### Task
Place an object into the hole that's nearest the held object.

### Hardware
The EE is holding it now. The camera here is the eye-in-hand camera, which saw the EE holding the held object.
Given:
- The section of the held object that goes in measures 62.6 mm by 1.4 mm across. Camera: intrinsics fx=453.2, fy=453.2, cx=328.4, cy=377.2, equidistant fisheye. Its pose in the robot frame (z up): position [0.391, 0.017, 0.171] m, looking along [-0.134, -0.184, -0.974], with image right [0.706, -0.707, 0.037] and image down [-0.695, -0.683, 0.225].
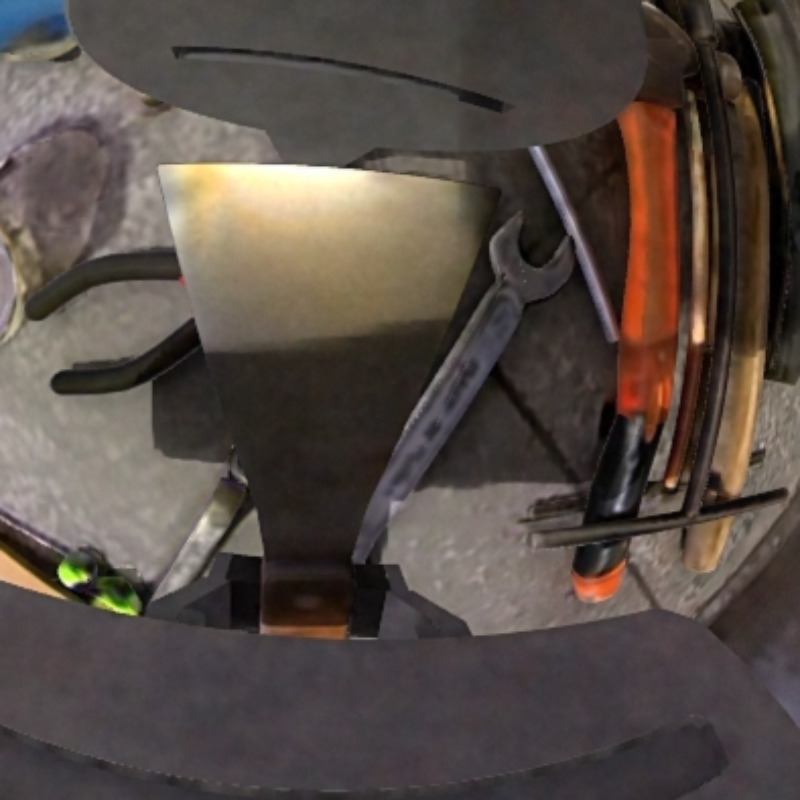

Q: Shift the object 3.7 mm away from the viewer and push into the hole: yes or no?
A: No. Swing the object's back end 3° to the left and 13° toward the viewer, pivoting on its leading end. Then make that move, and push it straight in.

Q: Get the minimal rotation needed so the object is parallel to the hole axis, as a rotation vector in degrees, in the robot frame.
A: [-8, 10, -4]

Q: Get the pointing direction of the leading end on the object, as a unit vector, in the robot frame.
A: [0.73, 0.65, 0.22]

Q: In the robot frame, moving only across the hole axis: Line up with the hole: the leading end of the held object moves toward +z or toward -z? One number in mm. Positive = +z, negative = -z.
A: -3.7

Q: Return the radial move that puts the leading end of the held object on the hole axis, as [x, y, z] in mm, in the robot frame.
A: [0.0, 0.0, -3.7]
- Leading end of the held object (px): (336, 165)
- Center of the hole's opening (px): (349, 69)
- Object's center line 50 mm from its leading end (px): (319, 419)
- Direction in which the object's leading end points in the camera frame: [0.07, -0.90, -0.43]
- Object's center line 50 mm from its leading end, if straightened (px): (302, 442)
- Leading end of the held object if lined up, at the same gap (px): (335, 170)
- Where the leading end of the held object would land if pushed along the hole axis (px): (351, 60)
